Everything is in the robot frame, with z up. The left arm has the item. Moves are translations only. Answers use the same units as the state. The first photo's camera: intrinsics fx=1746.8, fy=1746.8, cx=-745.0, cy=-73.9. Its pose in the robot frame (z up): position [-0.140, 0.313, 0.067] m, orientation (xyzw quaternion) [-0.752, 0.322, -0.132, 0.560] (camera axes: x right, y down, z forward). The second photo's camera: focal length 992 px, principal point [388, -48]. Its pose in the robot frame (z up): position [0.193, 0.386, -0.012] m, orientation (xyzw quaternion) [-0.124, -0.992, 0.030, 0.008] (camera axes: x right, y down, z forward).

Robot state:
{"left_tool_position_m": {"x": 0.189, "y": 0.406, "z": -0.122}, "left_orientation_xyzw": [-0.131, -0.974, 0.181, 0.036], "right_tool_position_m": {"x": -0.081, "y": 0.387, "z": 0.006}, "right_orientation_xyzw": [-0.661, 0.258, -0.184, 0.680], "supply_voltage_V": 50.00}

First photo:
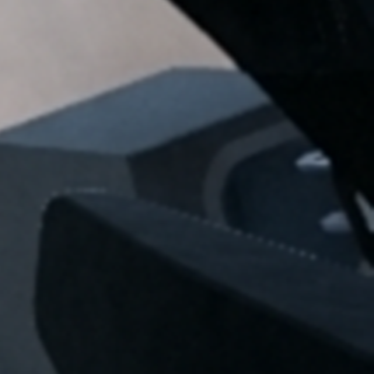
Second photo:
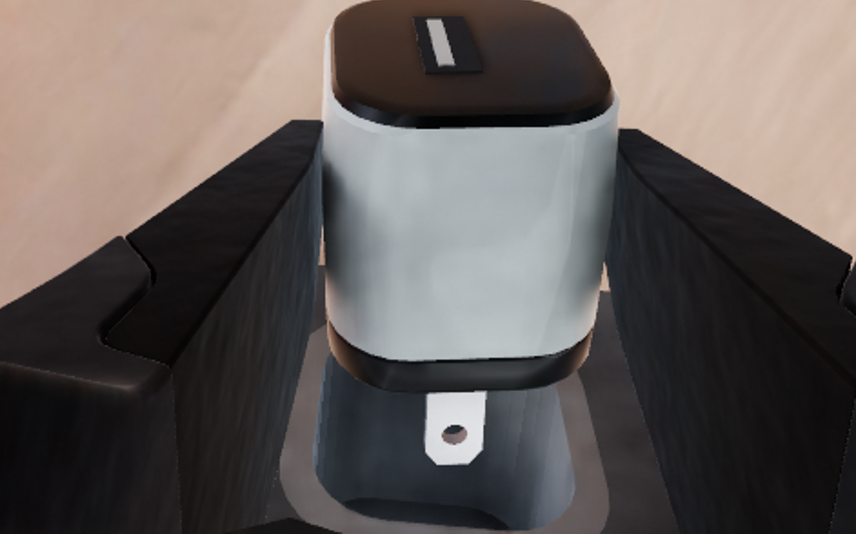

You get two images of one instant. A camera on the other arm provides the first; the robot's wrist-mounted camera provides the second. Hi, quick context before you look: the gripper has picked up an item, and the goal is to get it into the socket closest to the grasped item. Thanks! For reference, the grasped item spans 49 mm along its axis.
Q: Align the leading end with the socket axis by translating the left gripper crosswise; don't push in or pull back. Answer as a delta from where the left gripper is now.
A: {"x": -0.001, "y": -0.002, "z": -0.007}
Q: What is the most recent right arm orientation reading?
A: [-0.661, 0.258, -0.184, 0.680]
